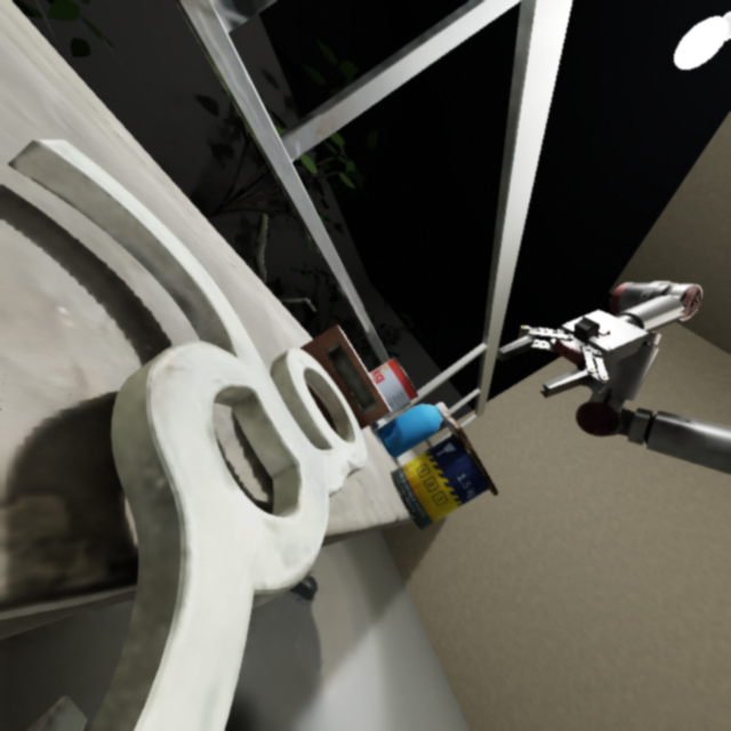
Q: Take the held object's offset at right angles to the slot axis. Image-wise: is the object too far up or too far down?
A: Too far down
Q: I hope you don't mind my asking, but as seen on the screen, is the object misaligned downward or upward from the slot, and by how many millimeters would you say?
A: Downward, 16.7 mm
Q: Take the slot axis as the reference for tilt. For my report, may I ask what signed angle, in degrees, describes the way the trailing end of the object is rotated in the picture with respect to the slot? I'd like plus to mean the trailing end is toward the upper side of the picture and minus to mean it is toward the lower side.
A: -10.4°
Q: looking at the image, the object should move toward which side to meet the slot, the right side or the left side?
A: the right side
